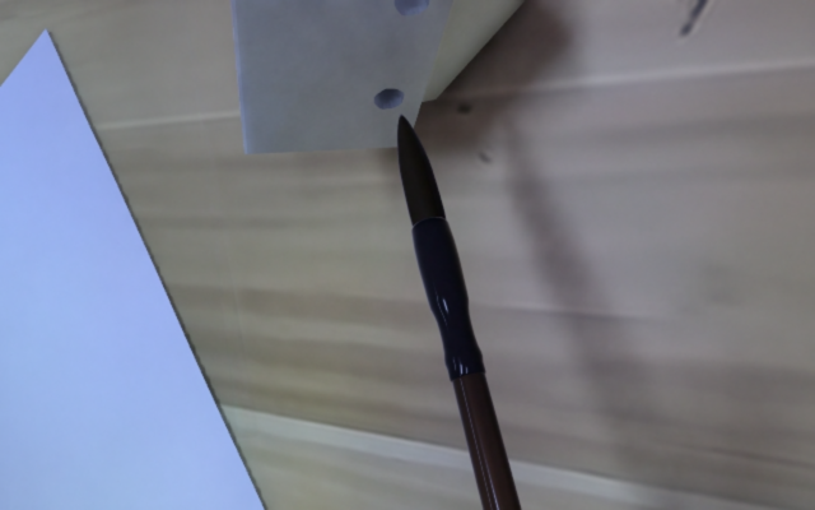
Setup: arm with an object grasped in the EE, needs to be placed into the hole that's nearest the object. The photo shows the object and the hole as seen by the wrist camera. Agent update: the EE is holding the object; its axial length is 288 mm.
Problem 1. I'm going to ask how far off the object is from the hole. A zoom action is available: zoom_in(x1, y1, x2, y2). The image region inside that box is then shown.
zoom_in(300, 70, 460, 230)
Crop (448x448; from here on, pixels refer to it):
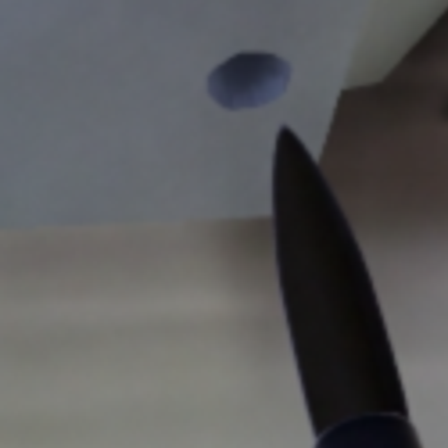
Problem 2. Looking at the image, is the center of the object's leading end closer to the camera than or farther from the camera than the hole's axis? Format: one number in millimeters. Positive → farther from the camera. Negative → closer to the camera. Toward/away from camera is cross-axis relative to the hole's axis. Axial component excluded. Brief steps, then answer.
Leading end at (282, 125), hole at (248, 81)
Gap along the axis ≈ 5.7 mm
Pushed straight in, it lands at (271, 79)
Its miss has a component of 3.6 px farther from the camera
Scale that way ≈ 6.6 px/mm
Offset = 3.6 / 6.6 = 0.5 mm
So: 0.5
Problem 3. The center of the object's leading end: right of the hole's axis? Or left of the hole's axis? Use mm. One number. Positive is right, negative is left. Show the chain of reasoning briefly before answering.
Leading end at (282, 125), hole at (248, 81)
Gap along the axis ≈ 5.7 mm
Pushed straight in, it lands at (271, 79)
Its miss has a component of 22.9 px right
Scale that way ≈ 10.19 px/mm
Offset = 22.9 / 10.19 = 2.2 mm
So: 2.2
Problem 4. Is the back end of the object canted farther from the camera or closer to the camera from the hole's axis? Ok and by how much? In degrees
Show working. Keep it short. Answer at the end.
If it were straight, the object would be seen about 53° from end-on
It's seen about 52° from end-on
Its back end leans 53 - 52 = 1° closer to the camera, so its leading end points farther from the camera
So: Closer, 1 degree
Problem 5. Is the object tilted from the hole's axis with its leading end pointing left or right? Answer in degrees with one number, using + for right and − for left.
-1
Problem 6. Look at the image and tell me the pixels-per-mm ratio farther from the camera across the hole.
6.6
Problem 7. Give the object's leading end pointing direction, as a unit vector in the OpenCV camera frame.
[-0.21, -0.88, 0.42]
